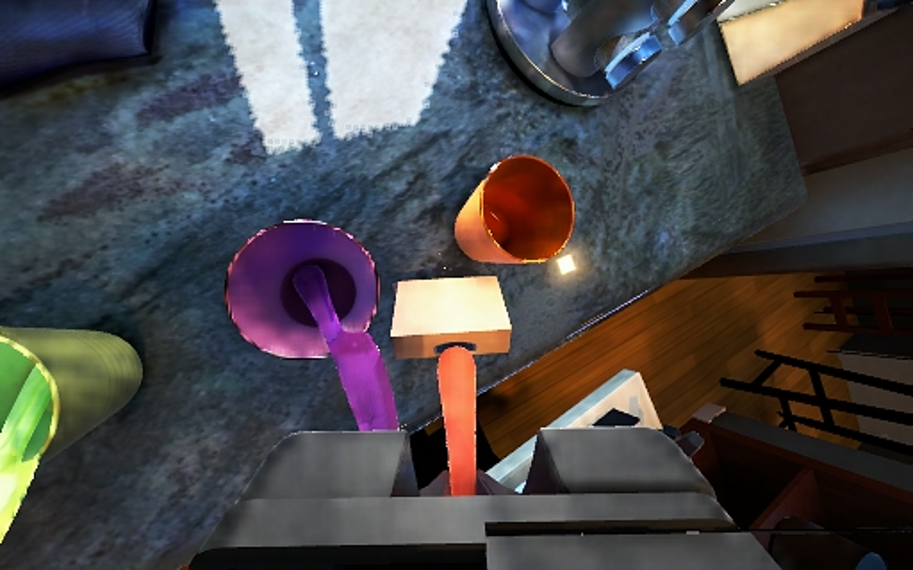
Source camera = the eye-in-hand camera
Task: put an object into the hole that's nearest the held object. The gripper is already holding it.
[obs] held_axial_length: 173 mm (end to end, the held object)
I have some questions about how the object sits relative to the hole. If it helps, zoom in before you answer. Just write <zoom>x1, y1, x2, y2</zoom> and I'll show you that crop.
<zoom>340, 280, 550, 490</zoom>
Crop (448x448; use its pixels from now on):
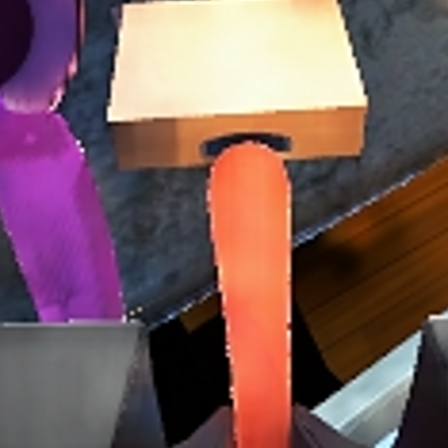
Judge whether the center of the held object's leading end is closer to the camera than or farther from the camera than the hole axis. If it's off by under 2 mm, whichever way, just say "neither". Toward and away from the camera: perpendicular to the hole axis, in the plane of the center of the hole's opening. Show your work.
Leading end at (247, 146), hole at (246, 143)
Gap along the axis ≈ 1.3 mm
Pushed straight in, it lands at (247, 143)
Its miss has a component of 0.2 px closer to the camera
Scale that way ≈ 2.3 px/mm
Offset = 0.2 / 2.3 = 0.1 mm
Answer: neither
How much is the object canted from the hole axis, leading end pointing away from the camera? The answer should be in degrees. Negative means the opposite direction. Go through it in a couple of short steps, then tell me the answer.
If it were straight, the object would be seen about 48° from end-on
It's seen about 56° from end-on
Its tail end leans 56 - 48 = 8° farther from the camera, so its leading end points closer to the camera
Answer: -8
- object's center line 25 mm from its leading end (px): (253, 224)
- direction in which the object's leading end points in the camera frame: [-0.06, -0.69, 0.72]
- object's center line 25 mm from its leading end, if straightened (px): (253, 217)
